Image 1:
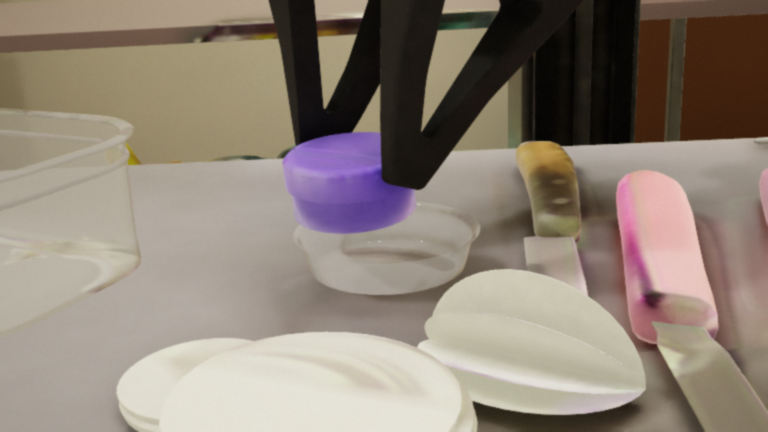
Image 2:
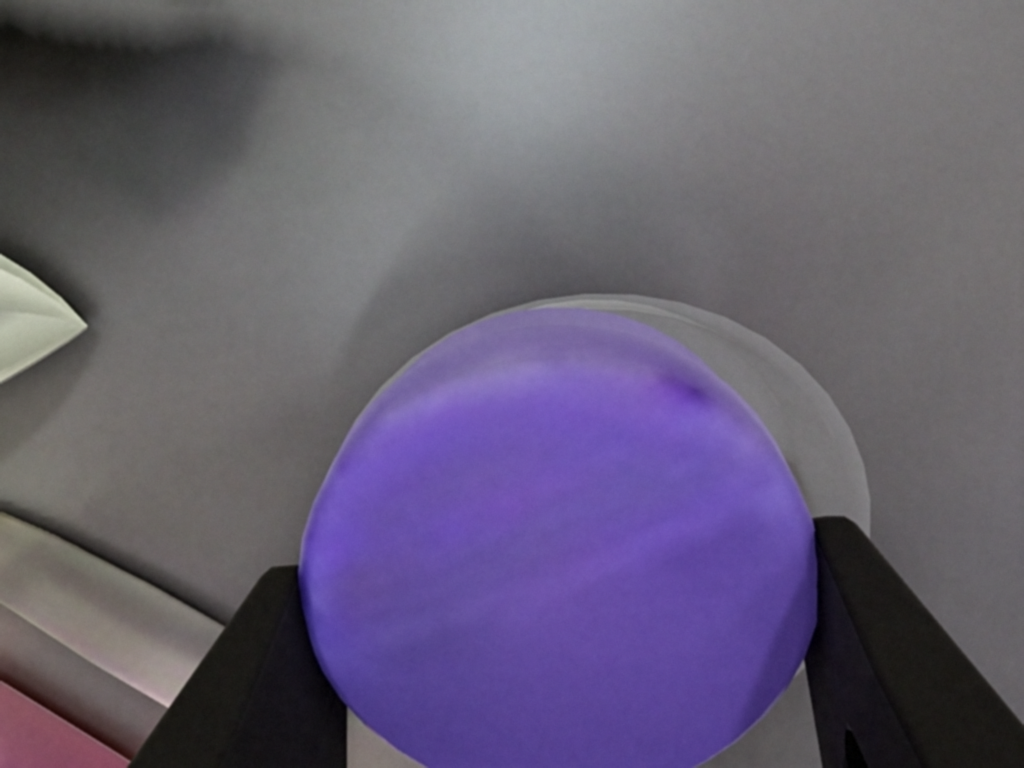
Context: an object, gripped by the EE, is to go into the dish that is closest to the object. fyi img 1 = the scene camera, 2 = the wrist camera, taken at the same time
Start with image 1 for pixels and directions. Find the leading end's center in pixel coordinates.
[355, 209]
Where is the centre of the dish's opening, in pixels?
[386, 230]
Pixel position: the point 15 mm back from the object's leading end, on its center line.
[350, 162]
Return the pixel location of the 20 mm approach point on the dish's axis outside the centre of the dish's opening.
[383, 170]
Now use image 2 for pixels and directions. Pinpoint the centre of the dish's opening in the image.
[594, 549]
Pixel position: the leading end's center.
[557, 495]
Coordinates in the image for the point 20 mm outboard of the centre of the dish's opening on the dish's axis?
[609, 674]
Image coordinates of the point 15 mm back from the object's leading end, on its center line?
[556, 582]
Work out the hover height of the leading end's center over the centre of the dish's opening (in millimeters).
11 mm
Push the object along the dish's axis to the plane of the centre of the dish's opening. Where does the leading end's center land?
[553, 439]
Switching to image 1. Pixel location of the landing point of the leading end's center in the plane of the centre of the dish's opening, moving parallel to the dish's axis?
[357, 243]
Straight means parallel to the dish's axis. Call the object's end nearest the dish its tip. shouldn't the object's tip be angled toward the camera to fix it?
yes
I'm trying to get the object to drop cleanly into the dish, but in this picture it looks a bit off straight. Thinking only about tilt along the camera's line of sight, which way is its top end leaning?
Toward the camera
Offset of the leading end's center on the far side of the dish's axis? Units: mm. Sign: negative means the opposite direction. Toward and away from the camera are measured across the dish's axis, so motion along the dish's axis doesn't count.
-11
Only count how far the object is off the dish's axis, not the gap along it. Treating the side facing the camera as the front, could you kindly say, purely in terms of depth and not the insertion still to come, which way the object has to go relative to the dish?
Toward the back
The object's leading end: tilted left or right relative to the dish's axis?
Right
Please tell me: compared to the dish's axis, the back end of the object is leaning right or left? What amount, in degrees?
Left, 2 deg
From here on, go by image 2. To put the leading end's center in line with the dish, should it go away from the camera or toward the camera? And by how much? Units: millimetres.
Away, 14 mm
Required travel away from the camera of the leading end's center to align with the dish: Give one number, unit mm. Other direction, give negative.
14
